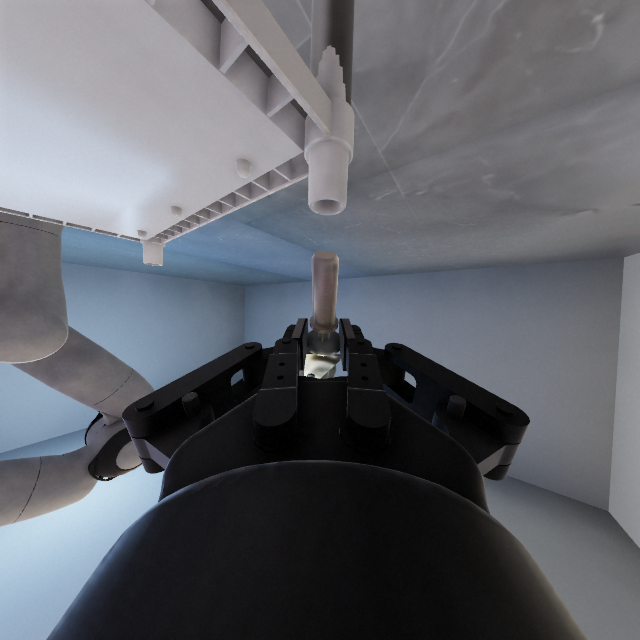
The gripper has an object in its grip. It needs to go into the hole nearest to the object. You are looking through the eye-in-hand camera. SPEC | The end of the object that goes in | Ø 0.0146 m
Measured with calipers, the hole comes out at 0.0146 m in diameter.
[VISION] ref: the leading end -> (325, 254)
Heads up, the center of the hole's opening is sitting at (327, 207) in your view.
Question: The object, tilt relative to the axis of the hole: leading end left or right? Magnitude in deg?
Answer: 0°
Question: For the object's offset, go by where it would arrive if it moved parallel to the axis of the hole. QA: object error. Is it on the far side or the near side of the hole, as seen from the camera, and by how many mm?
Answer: Near side, 2.9 mm
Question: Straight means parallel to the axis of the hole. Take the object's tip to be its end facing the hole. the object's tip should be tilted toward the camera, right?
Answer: no
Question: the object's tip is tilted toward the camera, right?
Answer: yes
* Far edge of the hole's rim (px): (327, 213)
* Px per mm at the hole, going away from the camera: 0.9
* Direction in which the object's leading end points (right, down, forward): [0.02, -0.78, -0.63]
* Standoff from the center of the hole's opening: 25.7 mm
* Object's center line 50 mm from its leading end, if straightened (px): (322, 349)
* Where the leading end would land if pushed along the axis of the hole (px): (326, 204)
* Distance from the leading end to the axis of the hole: 2.9 mm
